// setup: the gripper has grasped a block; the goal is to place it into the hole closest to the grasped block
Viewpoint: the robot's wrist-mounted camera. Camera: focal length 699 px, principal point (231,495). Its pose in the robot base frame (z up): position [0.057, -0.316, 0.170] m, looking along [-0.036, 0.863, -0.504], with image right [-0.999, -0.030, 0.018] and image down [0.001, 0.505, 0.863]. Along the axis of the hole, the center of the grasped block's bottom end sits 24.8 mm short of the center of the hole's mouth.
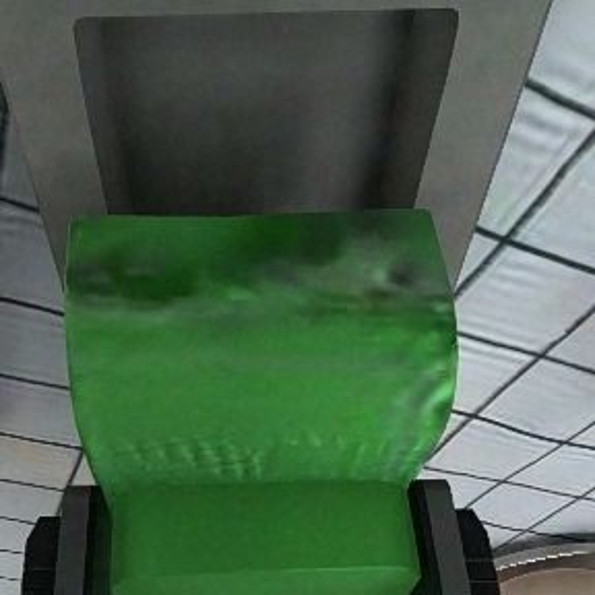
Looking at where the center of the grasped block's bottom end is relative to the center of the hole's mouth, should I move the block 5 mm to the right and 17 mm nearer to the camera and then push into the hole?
No. Swing the block's tail end 2 deg nearer to the camera, pivoting on its leading end. Then make that move, and slide it straight in.

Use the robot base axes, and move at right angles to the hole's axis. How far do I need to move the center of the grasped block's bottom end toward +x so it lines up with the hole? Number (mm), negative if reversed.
-3

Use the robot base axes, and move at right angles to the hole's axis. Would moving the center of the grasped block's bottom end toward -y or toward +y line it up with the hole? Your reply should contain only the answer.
-y

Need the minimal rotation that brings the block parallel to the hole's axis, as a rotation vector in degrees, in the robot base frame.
[2, 1, 0]

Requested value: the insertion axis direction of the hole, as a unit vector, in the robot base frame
[0.00, 0.00, -1.00]
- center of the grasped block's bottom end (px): (245,330)
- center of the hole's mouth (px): (261,185)
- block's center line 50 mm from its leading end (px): (258,543)
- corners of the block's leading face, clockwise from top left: (66,211), (432,204), (367,411), (116,417)
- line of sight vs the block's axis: 49 deg
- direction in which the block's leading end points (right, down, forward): [-0.04, -0.88, 0.47]
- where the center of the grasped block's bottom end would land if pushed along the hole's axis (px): (242,251)
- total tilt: 3 deg
